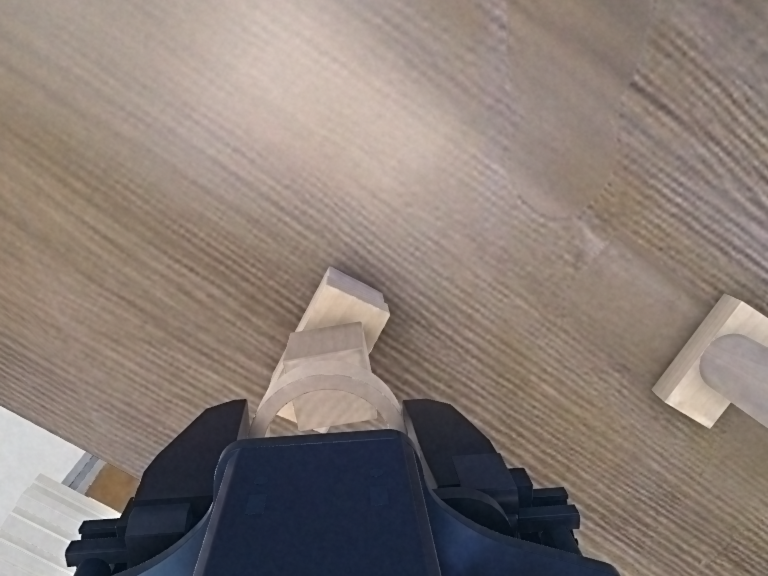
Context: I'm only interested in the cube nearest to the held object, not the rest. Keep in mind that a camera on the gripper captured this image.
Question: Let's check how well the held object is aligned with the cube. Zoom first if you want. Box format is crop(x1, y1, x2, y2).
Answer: crop(180, 226, 530, 576)
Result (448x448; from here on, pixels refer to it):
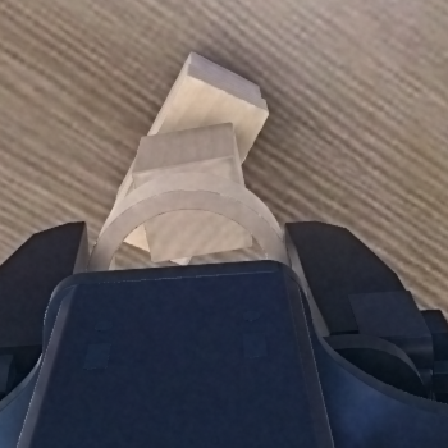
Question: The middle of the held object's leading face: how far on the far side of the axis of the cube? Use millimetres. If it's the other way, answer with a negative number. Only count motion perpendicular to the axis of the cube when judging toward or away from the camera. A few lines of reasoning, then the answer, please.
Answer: Leading end at (192, 264), cube at (192, 211)
Gap along the axis ≈ 48.6 mm
Pushed straight on, it lands at (196, 180)
Its miss has a component of 31.1 px toward the camera
Scale that way ≈ 3.33 px/mm
Offset = 31.1 / 3.33 = 9.3 mm
Answer: -9.3
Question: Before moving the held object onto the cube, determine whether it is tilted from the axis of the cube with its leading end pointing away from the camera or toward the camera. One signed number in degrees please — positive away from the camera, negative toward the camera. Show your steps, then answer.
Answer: Leading end at (192, 264)
10 mm back along its center line: (191, 281)
If it were straight, that would be at (190, 287)
The difference has a component of 6.4 px toward the camera
At about 4.39 px/mm, that's 6.4 / 4.39 = 1.5 mm
Its back end leans asin(1.5 / 10) = 9° that way, so its leading end points away from the camera
Answer: 9
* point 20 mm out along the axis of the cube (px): (190, 243)
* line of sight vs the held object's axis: 20 deg
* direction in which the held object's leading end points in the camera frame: [-0.07, -0.11, 0.99]
